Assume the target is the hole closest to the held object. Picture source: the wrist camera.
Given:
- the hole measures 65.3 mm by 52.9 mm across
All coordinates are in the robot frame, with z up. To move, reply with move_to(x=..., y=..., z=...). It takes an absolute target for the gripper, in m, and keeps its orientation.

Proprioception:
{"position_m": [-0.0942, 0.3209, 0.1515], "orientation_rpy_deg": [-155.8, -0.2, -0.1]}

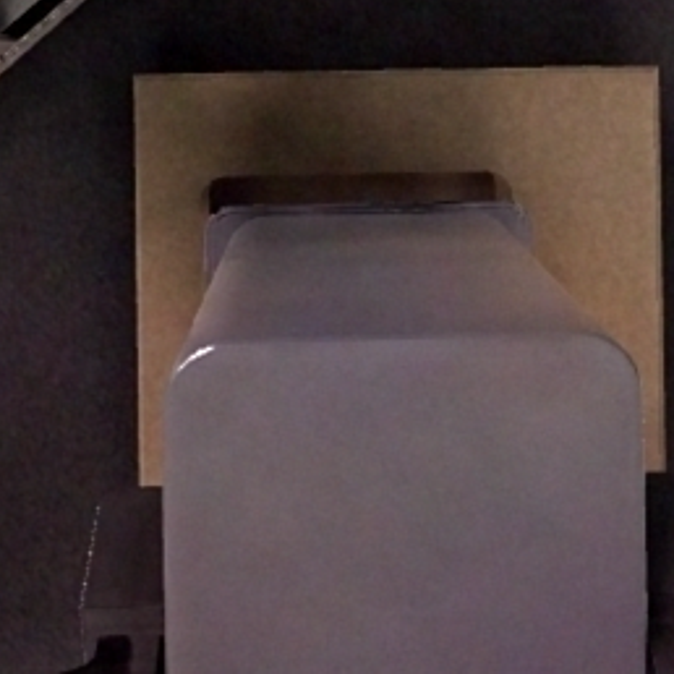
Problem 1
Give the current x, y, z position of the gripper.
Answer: [-0.0942, 0.3209, 0.1515]
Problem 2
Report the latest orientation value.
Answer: [-155.8, -0.2, -0.1]
